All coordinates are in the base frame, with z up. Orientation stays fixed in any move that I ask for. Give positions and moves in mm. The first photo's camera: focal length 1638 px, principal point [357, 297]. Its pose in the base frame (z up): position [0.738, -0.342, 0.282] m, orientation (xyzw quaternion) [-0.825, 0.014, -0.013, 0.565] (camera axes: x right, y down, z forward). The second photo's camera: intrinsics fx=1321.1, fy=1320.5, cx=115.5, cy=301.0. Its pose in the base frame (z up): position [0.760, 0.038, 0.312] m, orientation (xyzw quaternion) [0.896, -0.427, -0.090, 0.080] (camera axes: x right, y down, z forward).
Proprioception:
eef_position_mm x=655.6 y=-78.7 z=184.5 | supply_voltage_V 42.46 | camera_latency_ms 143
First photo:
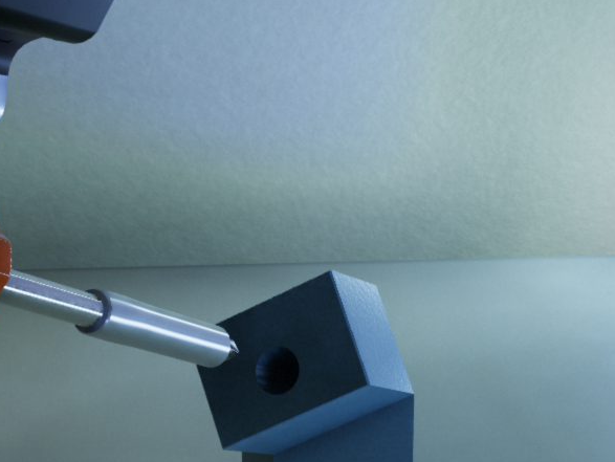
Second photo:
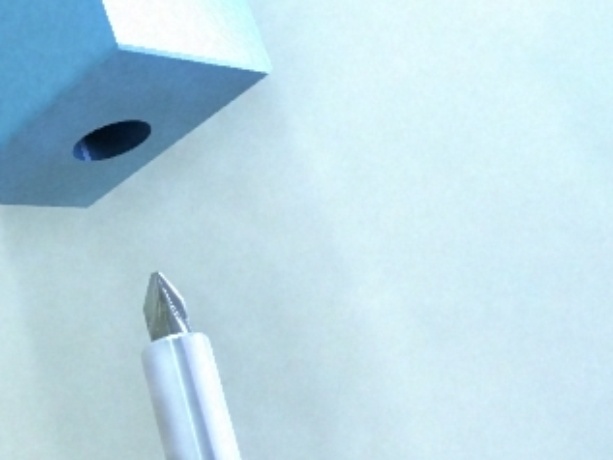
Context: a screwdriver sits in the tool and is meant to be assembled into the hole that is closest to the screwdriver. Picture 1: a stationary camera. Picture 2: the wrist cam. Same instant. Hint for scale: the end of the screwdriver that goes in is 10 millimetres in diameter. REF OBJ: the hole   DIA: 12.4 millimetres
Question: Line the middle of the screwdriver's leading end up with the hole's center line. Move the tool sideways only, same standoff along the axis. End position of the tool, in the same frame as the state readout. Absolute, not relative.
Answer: x=655.1 y=-79.5 z=182.6
